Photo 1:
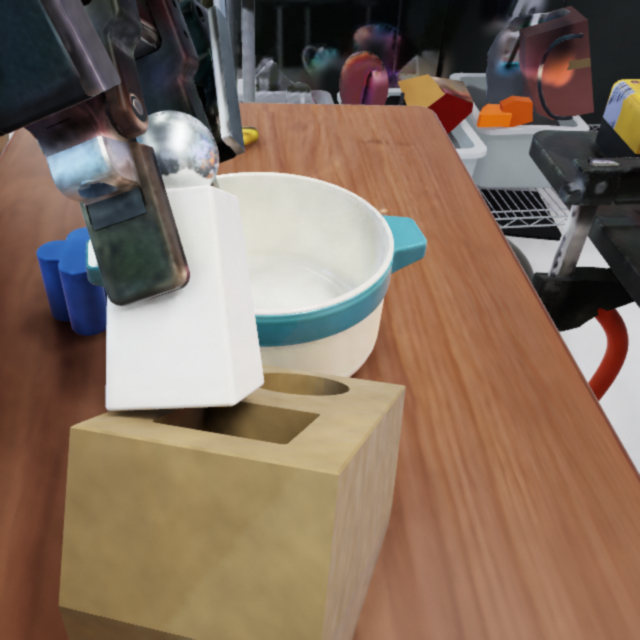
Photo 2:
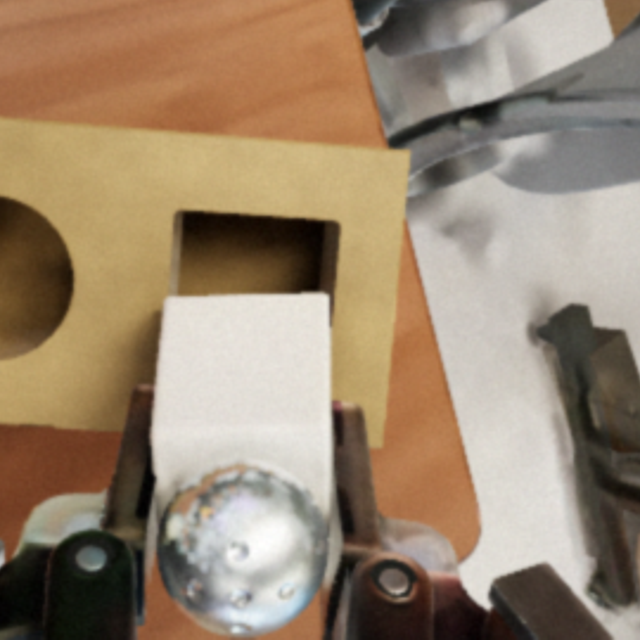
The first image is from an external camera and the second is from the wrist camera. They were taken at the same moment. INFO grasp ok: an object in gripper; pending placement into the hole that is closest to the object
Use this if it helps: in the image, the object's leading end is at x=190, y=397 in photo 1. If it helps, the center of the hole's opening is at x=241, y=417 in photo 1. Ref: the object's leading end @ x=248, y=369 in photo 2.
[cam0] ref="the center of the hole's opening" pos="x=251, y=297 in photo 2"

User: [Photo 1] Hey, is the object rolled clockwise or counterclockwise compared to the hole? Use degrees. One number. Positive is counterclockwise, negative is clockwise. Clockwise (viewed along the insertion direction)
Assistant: 6

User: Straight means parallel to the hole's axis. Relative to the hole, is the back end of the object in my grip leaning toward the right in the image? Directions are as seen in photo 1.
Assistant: No

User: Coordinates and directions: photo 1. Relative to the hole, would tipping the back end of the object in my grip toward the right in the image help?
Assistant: Yes

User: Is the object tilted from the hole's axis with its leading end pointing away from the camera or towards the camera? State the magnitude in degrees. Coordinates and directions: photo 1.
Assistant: 4° towards

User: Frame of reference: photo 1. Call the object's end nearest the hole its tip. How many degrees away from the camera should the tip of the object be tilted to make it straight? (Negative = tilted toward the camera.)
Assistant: 4°

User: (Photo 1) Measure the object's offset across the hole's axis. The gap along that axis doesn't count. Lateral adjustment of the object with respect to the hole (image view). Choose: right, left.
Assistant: Right

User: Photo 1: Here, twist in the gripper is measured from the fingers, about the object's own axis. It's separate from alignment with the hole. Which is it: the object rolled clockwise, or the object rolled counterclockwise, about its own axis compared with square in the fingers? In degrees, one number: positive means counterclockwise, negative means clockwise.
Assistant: 7

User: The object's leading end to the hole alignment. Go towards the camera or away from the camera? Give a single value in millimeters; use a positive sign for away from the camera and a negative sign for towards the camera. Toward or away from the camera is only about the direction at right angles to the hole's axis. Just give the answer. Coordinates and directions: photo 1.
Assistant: -5.2
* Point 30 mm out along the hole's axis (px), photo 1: x=251, y=311
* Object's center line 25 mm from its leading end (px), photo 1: x=183, y=309
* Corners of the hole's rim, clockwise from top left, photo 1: x=149, y=421, x=206, y=396, x=321, y=414, x=286, y=445
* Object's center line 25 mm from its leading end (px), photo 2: x=247, y=420
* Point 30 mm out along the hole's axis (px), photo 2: x=254, y=322
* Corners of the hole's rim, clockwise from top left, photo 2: x=174, y=208, x=341, y=221, x=327, y=384, x=163, y=373
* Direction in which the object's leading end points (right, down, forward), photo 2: [-0.02, -0.28, 0.96]
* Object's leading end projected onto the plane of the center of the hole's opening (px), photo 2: x=248, y=366
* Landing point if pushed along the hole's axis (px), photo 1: x=189, y=409
